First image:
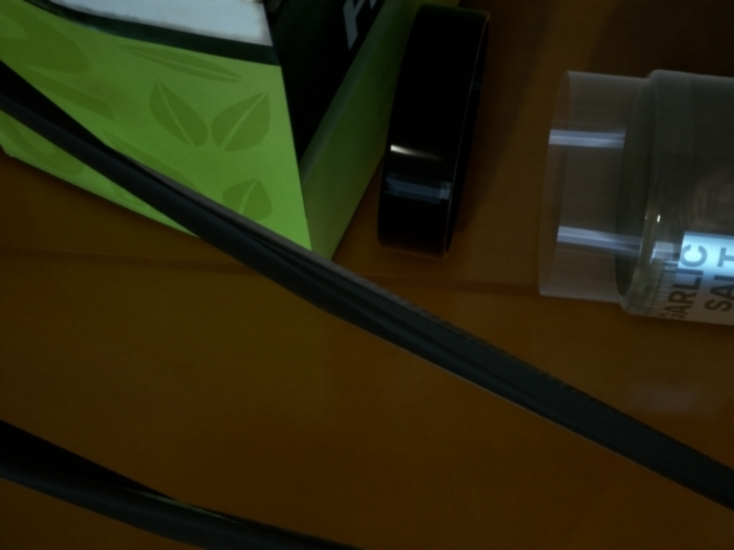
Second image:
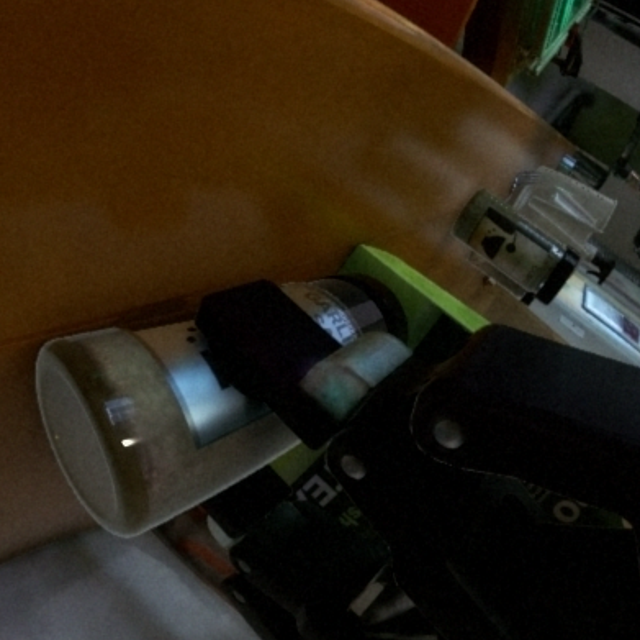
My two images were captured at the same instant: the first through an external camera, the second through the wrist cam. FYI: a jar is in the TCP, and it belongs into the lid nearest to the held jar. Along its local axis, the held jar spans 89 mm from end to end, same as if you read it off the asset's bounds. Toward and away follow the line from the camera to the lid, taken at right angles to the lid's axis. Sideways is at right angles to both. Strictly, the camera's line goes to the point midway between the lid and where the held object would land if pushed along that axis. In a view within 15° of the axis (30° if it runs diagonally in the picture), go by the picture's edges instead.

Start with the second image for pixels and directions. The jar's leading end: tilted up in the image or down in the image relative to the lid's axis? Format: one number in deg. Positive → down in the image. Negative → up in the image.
-0.7
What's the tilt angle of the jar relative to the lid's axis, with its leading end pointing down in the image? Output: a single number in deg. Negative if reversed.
-0.7
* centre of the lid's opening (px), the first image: (467, 137)
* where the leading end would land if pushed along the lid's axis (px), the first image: (460, 166)
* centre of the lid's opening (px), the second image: (339, 336)
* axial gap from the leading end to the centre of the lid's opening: 16.6 mm
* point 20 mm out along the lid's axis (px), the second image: (309, 349)
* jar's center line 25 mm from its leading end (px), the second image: (285, 362)
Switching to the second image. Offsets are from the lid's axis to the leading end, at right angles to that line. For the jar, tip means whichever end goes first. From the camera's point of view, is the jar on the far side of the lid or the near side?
The near side
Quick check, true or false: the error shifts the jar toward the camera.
True
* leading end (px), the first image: (553, 183)
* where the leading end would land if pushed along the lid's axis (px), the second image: (359, 327)
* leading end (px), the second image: (335, 338)
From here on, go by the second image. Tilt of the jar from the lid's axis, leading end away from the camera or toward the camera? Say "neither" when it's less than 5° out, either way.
toward
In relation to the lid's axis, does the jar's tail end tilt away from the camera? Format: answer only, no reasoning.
yes
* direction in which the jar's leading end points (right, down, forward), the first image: [-0.99, -0.10, 0.02]
